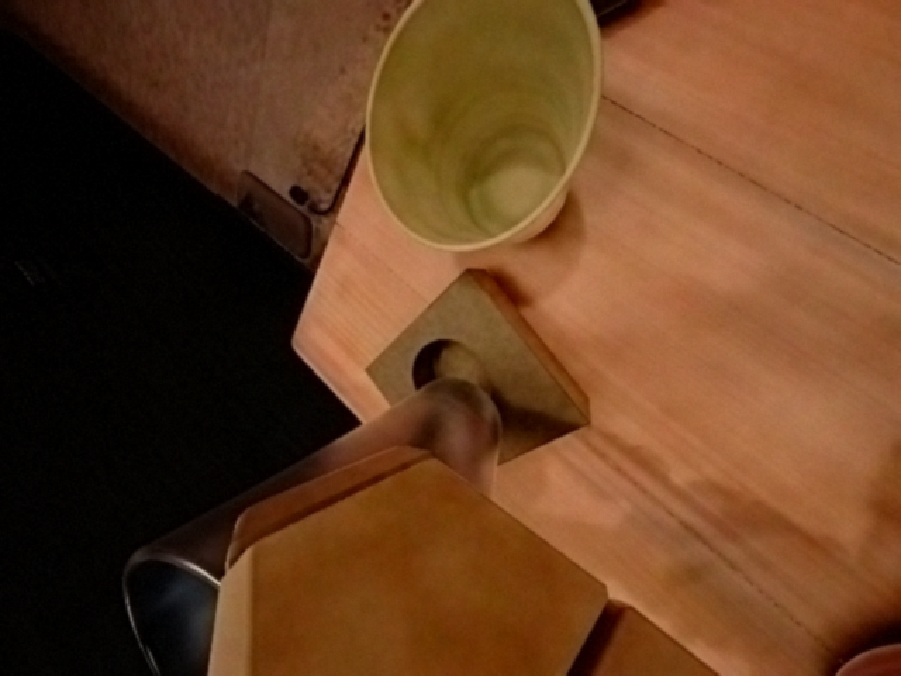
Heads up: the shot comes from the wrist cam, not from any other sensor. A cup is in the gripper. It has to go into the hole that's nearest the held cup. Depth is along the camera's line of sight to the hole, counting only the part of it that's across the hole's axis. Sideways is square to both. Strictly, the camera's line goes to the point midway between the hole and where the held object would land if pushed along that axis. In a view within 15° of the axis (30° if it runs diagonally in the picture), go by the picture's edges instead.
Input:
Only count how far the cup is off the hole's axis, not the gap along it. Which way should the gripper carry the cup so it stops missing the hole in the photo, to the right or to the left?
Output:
It should carry it to the left.

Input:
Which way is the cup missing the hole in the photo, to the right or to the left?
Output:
It's missing it to the right.
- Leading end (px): (457,418)
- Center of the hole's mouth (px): (449,381)
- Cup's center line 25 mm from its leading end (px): (439,446)
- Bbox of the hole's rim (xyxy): [412, 339, 491, 421]
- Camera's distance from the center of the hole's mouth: 17.3 cm
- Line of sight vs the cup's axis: 36°
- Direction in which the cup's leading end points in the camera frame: [0.35, -0.23, 0.91]
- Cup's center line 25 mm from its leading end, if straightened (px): (435,445)
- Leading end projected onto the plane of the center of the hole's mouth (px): (474,397)
